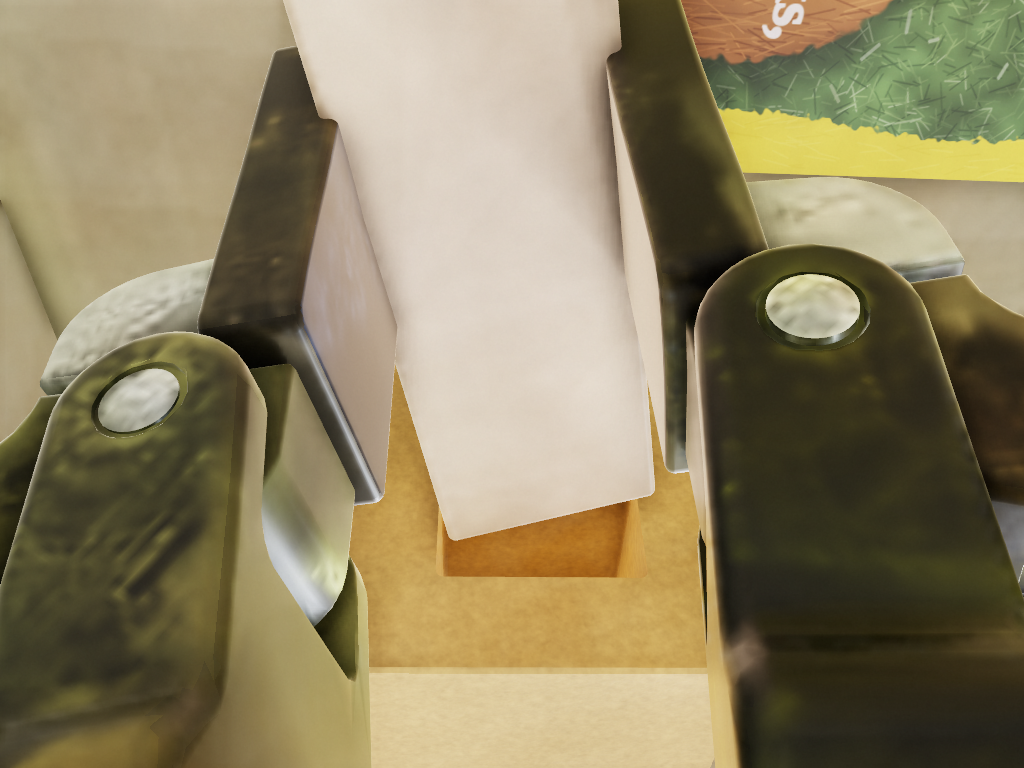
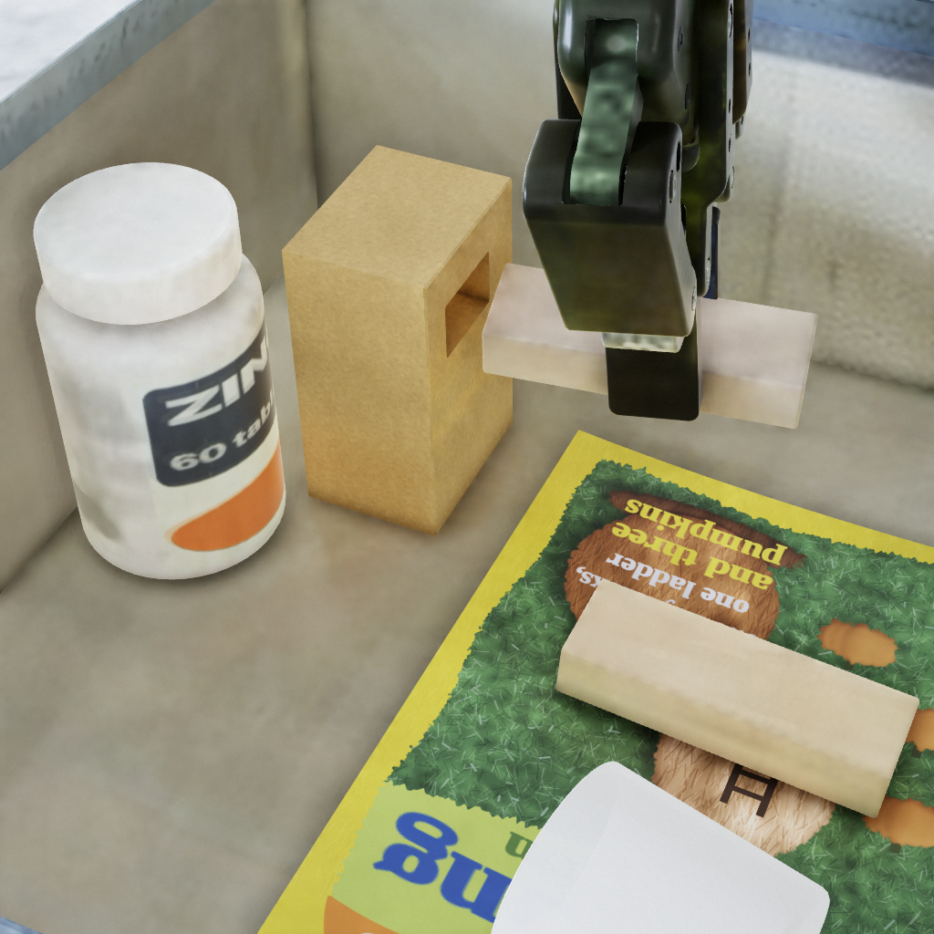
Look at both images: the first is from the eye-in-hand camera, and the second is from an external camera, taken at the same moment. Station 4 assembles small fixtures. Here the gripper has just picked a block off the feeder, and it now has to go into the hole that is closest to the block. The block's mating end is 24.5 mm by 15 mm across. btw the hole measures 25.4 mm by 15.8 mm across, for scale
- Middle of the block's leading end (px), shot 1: x=542, y=476
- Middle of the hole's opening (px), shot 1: x=539, y=524
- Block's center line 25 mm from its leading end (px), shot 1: x=510, y=312
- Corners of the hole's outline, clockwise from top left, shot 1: x=440, y=475, x=633, y=476, x=648, y=577, x=435, y=576
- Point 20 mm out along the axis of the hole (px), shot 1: x=549, y=410
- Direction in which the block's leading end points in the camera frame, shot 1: [0.15, 0.74, 0.65]
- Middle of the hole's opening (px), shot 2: x=468, y=304
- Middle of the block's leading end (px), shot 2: x=493, y=317
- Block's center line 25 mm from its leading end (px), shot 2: x=593, y=334
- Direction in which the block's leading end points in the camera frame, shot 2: [-0.97, -0.18, 0.17]
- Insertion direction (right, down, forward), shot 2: [-0.91, -0.27, 0.32]
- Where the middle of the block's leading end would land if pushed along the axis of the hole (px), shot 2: x=468, y=310
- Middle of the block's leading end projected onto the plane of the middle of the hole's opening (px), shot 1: x=539, y=512

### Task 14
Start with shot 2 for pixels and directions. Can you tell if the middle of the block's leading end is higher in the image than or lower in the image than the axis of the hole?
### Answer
Lower

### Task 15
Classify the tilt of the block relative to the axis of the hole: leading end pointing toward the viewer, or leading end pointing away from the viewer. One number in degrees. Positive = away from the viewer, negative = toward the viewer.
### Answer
-10

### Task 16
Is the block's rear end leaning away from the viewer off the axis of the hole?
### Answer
Yes

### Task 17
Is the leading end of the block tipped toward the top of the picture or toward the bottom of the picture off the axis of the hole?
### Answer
Down

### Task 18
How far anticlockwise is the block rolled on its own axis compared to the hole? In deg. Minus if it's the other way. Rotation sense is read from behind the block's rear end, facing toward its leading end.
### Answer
+9

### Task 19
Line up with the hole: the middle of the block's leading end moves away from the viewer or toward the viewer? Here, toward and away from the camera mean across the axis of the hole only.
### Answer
Toward

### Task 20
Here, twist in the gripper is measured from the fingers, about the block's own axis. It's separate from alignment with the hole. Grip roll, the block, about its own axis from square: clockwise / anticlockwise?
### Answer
Anticlockwise

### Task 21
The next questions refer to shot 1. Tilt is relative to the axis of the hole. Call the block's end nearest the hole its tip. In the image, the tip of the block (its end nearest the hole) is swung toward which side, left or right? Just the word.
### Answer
right
